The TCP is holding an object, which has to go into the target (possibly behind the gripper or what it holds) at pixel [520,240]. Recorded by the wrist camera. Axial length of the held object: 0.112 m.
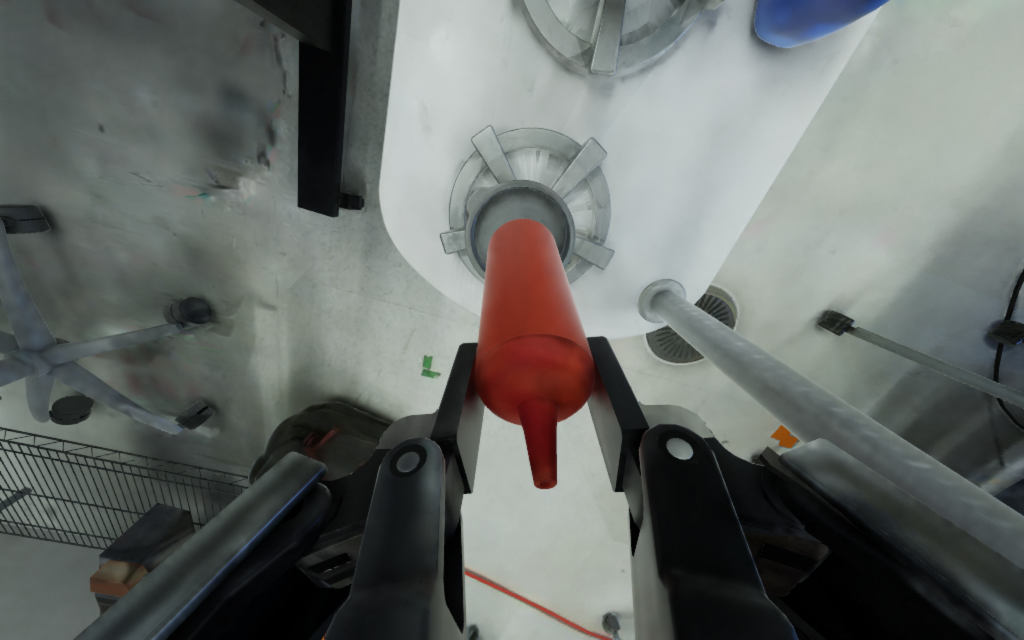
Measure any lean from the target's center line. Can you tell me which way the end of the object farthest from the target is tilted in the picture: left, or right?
Right

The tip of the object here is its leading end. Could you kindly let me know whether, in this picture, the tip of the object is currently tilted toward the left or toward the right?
The tip is tilted toward the left.

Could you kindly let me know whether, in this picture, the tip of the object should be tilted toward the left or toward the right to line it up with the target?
The tip should be tilted toward the right.

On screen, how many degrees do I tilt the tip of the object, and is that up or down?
14°, down

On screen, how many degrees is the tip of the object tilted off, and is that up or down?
14°, up
